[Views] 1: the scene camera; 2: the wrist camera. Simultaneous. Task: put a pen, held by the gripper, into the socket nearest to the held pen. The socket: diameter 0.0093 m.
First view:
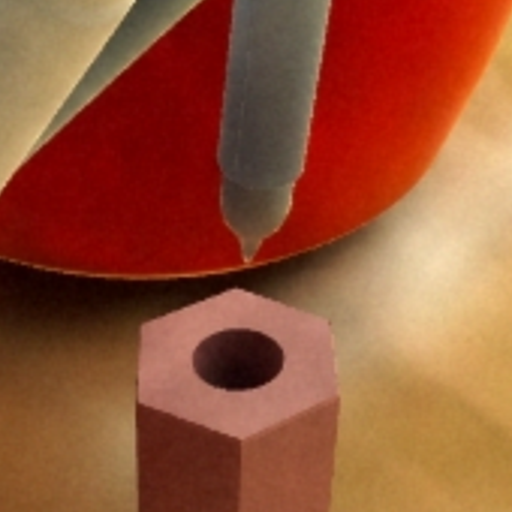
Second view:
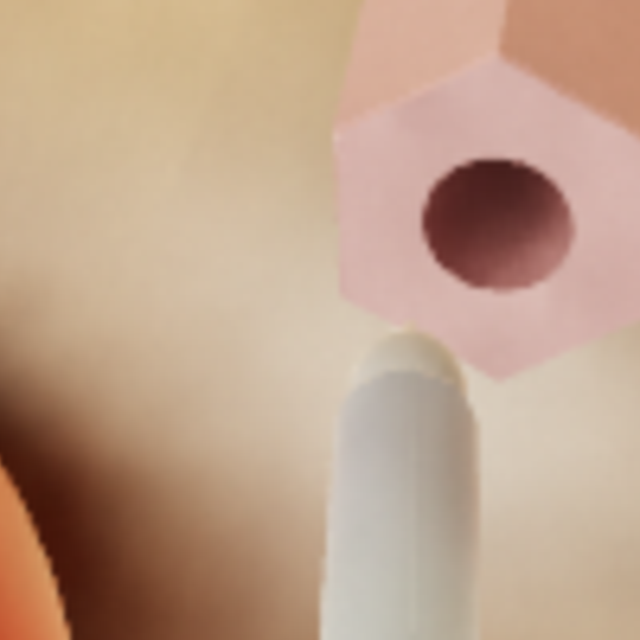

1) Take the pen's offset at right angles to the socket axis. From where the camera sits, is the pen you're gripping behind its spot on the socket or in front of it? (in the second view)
Behind
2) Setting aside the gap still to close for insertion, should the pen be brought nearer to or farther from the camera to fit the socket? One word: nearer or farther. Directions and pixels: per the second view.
nearer
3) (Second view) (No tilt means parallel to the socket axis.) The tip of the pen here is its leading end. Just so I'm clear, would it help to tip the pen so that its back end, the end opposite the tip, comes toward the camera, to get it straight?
No
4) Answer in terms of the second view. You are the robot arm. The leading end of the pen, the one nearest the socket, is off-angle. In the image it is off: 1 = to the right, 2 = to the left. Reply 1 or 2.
2
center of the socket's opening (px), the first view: (238, 358)
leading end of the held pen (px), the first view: (247, 260)
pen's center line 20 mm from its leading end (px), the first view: (267, 113)
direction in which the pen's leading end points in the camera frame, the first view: [-0.24, 0.73, 0.64]
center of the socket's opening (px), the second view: (498, 225)
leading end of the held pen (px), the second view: (409, 325)
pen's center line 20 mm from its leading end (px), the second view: (405, 484)
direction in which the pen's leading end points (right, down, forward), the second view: [-0.06, -0.57, 0.82]
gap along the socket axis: 9 mm
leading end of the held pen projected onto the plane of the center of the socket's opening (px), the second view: (424, 246)
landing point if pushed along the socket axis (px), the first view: (244, 327)
